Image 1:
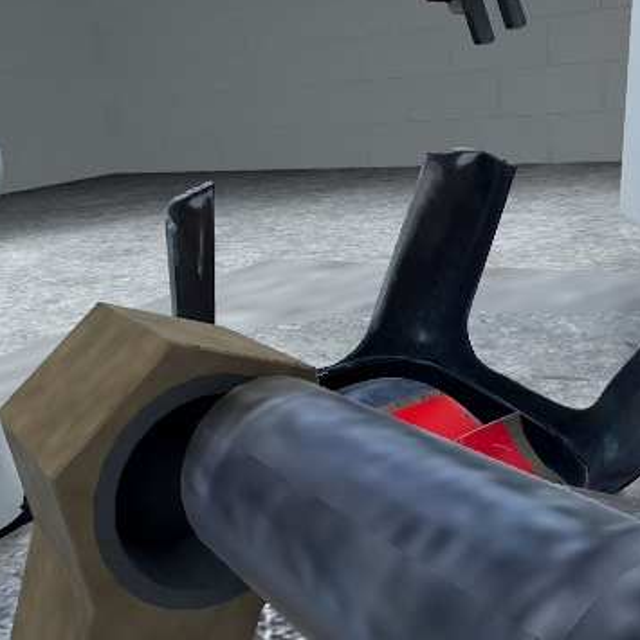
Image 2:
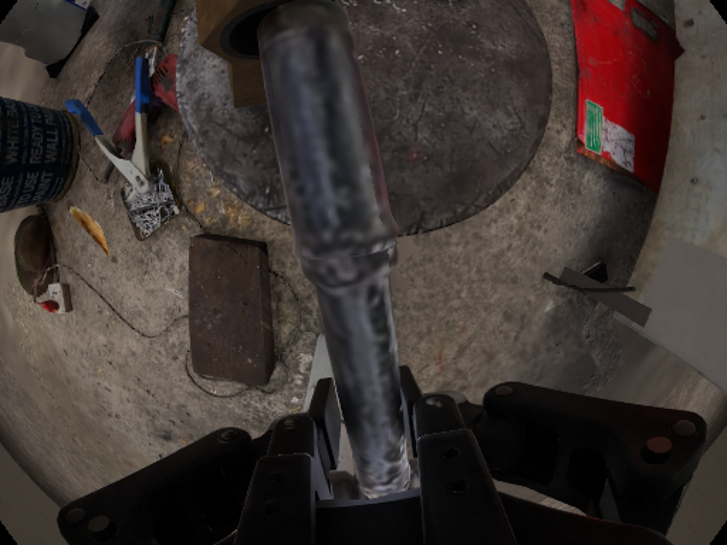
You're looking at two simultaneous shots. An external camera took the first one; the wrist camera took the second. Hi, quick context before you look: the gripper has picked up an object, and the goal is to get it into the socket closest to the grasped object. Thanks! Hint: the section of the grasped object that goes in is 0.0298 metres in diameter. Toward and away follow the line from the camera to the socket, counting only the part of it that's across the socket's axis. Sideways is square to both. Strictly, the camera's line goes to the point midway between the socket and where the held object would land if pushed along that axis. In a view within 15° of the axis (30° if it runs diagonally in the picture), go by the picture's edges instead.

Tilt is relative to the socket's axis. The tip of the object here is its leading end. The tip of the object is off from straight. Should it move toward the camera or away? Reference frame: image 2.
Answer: toward
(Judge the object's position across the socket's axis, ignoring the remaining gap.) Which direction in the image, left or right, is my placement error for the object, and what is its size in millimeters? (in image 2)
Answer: Right, 9.1 mm
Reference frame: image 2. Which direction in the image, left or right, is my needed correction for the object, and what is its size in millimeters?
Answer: Left, 9.1 mm
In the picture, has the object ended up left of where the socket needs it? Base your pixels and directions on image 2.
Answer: No
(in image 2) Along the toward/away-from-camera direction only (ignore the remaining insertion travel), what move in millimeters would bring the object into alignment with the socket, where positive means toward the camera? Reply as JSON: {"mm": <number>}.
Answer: {"mm": -2.4}
